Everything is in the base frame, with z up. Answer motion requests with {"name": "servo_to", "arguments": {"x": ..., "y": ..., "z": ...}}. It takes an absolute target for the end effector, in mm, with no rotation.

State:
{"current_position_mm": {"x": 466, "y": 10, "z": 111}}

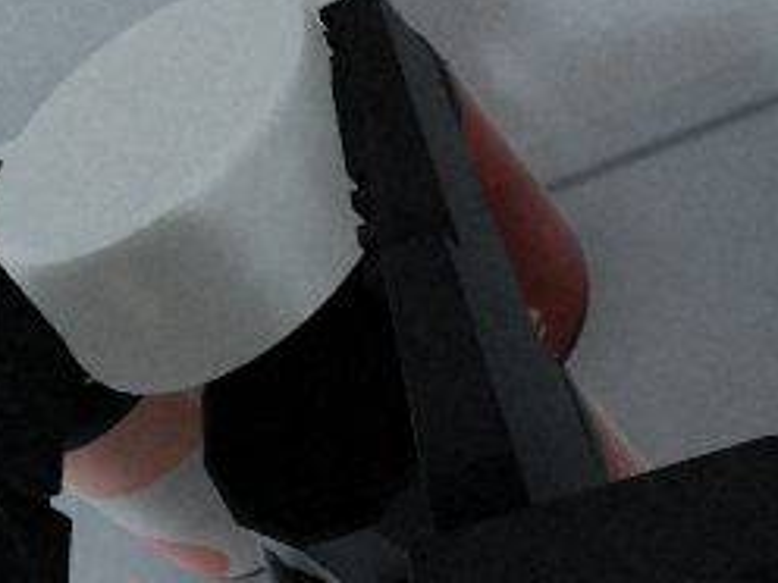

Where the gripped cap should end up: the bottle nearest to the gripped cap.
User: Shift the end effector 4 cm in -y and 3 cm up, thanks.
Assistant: {"name": "servo_to", "arguments": {"x": 466, "y": -30, "z": 141}}
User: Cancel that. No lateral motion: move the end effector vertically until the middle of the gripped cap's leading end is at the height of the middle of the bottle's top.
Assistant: {"name": "servo_to", "arguments": {"x": 466, "y": 10, "z": 68}}
